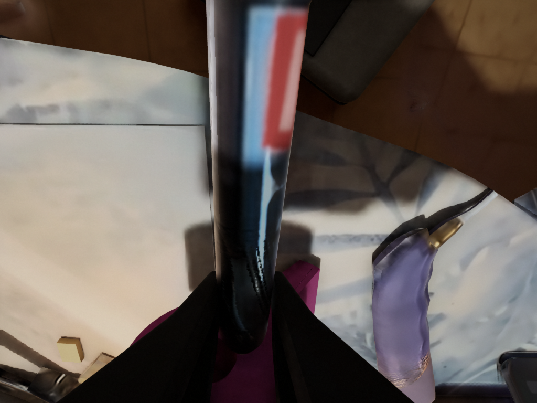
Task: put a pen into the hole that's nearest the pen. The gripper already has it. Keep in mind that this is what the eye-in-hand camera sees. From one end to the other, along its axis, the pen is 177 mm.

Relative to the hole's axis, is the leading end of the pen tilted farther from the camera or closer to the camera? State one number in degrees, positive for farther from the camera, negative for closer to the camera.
+8
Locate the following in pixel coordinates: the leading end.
[242, 336]
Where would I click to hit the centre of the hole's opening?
[211, 359]
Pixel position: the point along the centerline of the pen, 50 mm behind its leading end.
[244, 232]
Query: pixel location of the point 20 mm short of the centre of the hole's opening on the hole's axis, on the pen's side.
[209, 320]
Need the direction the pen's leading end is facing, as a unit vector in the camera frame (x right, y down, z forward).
[-0.06, 0.83, 0.55]
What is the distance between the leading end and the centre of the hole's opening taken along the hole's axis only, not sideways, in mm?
12.0 mm
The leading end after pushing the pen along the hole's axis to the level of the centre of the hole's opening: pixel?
[242, 358]
